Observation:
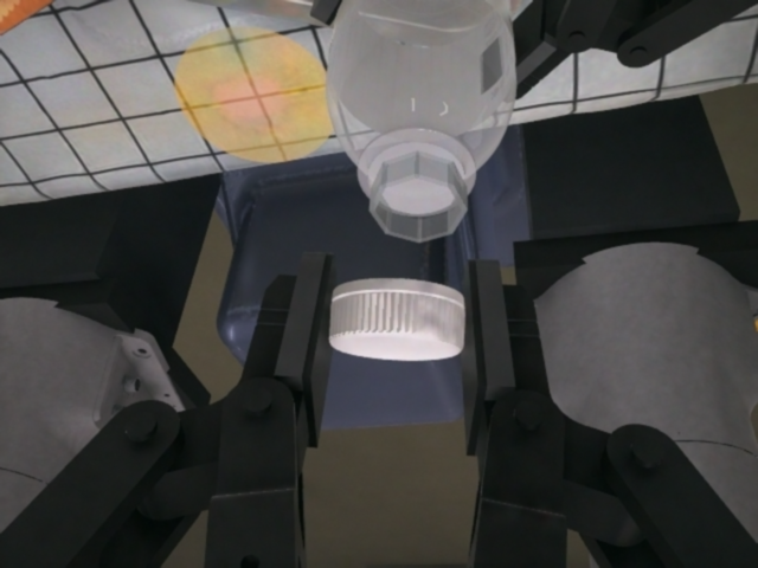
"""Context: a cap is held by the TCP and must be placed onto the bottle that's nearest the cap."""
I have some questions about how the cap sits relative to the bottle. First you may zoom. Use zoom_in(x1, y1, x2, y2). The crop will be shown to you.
zoom_in(240, 90, 560, 410)
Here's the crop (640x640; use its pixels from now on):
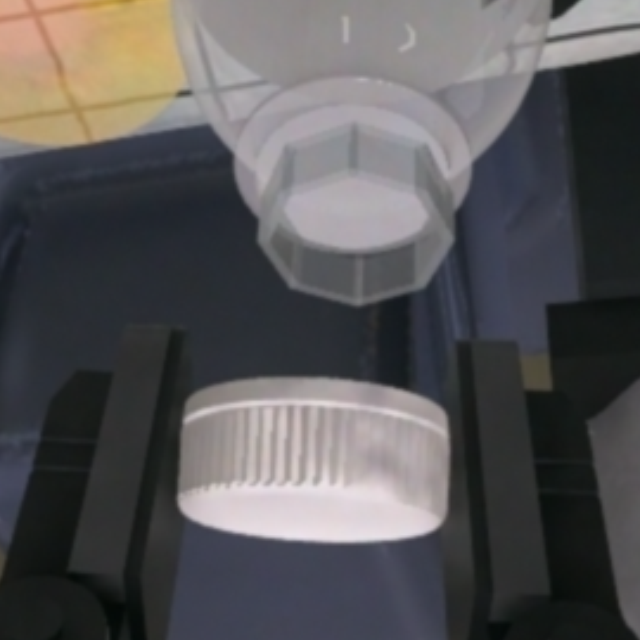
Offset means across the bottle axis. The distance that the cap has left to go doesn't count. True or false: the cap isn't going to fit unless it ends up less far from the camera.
False
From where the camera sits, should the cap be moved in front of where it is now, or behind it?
behind
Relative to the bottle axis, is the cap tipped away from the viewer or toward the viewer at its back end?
away
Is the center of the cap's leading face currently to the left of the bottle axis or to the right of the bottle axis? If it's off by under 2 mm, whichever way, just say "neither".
left
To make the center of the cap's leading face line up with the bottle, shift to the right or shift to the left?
right
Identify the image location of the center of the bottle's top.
[355, 240]
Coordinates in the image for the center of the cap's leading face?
[315, 413]
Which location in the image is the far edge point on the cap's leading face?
[315, 444]
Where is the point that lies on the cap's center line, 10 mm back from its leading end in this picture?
[311, 501]
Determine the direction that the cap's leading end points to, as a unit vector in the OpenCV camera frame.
[0.06, -0.96, 0.27]
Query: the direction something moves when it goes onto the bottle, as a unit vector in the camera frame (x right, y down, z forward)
[0.07, -0.79, 0.62]
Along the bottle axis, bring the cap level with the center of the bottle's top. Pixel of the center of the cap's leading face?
[326, 228]
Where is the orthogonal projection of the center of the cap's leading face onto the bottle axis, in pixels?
[348, 424]
